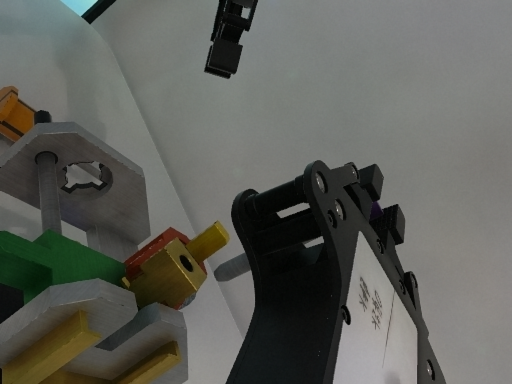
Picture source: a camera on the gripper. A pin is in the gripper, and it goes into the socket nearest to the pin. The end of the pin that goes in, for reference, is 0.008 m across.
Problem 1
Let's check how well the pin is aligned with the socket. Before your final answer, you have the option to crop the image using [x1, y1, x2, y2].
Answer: [140, 200, 270, 330]
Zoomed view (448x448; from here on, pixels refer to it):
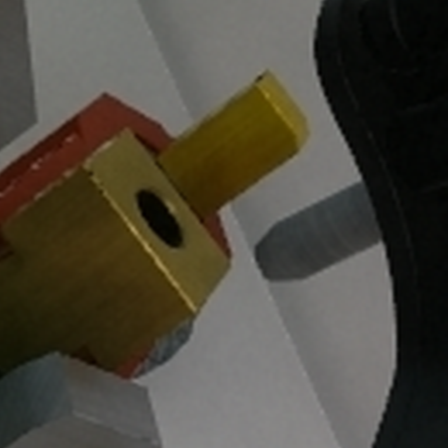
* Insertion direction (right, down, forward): [-0.79, 0.58, 0.21]
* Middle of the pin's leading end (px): (263, 263)

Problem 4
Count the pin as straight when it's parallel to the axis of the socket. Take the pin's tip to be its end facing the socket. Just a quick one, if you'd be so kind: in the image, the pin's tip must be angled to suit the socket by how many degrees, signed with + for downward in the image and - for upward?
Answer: +8.7°
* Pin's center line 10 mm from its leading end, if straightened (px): (324, 220)
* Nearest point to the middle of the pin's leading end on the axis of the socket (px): (220, 174)
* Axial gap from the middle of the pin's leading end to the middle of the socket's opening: 10.3 mm
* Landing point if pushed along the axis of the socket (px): (201, 307)

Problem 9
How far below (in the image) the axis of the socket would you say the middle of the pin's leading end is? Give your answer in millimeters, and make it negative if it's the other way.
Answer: 12.5

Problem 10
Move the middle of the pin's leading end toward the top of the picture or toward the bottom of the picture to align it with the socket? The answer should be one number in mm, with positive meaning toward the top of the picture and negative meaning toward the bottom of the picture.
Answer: 12.5
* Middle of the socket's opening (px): (161, 217)
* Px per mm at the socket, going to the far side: 3.1

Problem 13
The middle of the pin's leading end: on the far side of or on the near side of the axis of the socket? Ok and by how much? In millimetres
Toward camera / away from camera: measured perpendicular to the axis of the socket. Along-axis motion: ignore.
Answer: Near side, 5.9 mm

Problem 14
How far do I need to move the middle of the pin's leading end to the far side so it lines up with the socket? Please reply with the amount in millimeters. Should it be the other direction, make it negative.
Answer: 5.9
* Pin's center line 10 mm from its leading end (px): (330, 231)
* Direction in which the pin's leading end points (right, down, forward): [-0.86, 0.45, 0.23]
